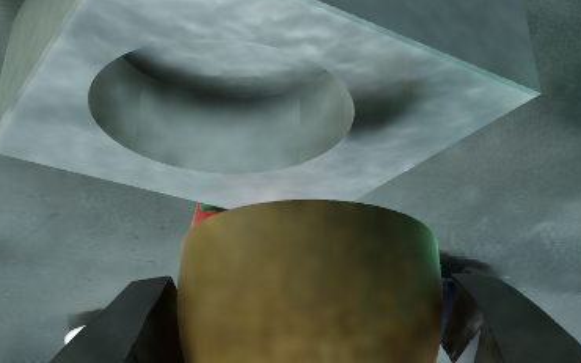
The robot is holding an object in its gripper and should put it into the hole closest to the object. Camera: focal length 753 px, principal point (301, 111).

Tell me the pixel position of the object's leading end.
(307, 247)
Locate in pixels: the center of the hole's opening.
(221, 116)
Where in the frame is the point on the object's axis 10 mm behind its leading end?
(308, 302)
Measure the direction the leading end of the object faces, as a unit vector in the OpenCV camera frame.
[-0.02, -0.86, 0.52]
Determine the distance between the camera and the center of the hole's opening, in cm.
14.9 cm
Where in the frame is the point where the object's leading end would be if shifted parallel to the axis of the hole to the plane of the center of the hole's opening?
(306, 120)
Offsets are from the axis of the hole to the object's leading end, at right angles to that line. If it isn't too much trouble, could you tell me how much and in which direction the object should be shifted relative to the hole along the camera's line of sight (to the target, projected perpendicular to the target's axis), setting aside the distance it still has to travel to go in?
0.9 mm toward the camera
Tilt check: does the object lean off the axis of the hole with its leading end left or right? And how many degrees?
Left, 1°
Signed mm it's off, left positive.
-16.7 mm
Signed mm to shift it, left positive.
16.7 mm
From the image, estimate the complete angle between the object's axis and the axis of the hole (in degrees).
1°
